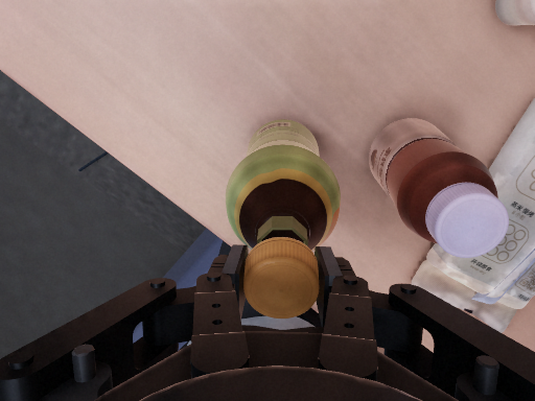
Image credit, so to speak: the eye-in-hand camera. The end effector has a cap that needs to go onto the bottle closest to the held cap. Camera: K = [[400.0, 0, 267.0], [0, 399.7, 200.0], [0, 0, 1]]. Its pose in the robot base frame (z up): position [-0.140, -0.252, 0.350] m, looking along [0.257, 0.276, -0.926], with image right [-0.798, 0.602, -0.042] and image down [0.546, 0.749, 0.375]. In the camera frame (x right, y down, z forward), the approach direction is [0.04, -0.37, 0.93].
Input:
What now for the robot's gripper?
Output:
Tilt the cap's back end 3° to the near side, pivoting on its leading end. Move the cap 3.1 mm to the far side. Then push it straight on.

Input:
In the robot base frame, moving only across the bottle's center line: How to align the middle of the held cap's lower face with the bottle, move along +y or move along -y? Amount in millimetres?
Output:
+y, 2.7 mm

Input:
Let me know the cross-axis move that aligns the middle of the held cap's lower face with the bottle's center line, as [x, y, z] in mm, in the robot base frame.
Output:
[1.6, 2.7, 0.0]

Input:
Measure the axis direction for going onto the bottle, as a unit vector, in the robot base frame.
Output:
[0.00, 0.00, -1.00]
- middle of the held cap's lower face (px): [281, 267]
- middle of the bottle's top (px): [282, 250]
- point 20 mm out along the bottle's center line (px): [282, 272]
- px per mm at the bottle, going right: 2.1
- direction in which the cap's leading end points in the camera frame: [0.04, -0.43, 0.90]
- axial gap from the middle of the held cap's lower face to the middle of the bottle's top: 20.8 mm
